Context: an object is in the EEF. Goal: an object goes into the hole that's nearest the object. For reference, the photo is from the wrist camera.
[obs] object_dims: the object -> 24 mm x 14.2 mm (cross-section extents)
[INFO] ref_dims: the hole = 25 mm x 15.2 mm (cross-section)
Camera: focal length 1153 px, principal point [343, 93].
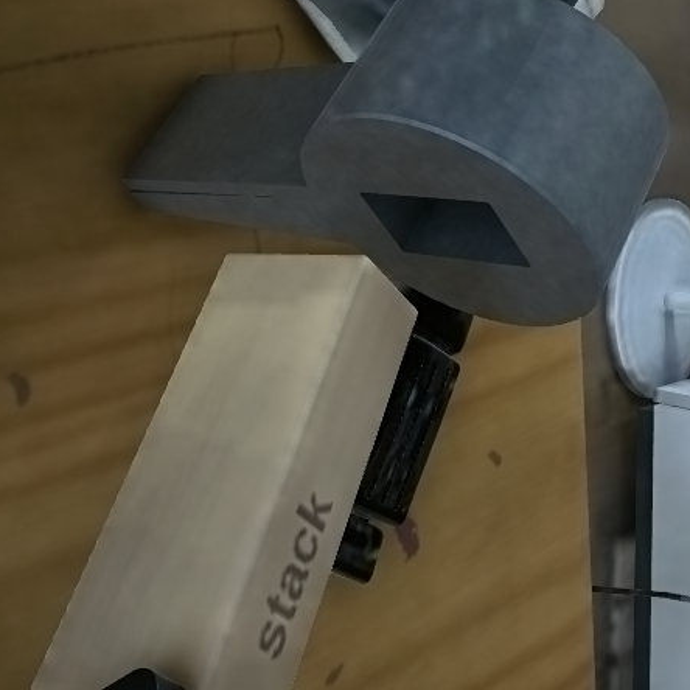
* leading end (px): [321, 280]
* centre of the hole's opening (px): [442, 228]
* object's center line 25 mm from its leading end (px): [251, 457]
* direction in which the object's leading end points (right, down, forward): [0.33, -0.78, 0.53]
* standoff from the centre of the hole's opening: 22.5 mm
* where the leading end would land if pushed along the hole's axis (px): [397, 155]
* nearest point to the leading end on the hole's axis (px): [374, 352]
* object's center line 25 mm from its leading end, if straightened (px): [222, 443]
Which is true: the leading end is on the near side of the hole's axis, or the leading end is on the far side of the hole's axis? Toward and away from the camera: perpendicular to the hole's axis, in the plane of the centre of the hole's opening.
near side
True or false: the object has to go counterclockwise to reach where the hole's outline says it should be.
True.
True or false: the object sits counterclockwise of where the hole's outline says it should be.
False.
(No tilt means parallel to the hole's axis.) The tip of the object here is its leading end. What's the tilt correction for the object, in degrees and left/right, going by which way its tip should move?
9° right
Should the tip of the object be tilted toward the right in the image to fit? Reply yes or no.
yes
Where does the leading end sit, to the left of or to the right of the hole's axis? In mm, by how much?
11.3 mm left
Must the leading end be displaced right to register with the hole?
yes
